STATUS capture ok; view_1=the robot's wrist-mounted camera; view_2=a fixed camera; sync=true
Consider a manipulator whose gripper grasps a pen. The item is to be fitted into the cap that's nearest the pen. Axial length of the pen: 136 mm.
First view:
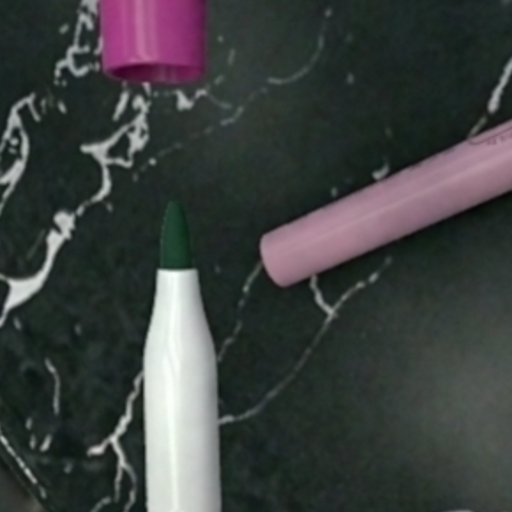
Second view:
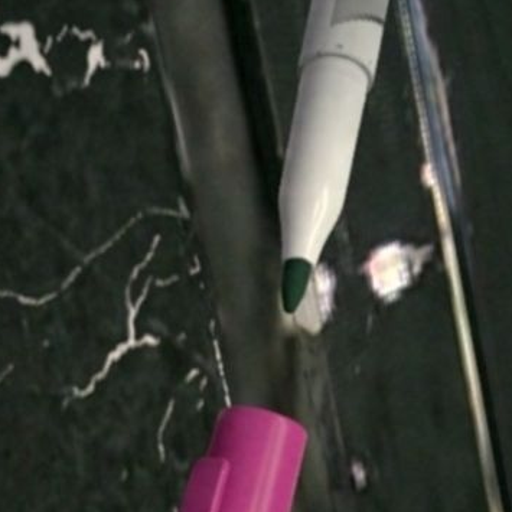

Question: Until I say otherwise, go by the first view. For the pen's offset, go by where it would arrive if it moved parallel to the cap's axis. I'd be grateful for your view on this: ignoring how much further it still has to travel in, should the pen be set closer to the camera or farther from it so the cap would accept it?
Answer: farther
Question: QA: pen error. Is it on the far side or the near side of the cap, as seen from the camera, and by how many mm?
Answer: Near side, 4 mm
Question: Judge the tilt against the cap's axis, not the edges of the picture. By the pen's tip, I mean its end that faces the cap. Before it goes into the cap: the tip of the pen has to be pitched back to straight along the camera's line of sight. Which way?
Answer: Away from the lens
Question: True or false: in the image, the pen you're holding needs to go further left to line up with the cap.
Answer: True
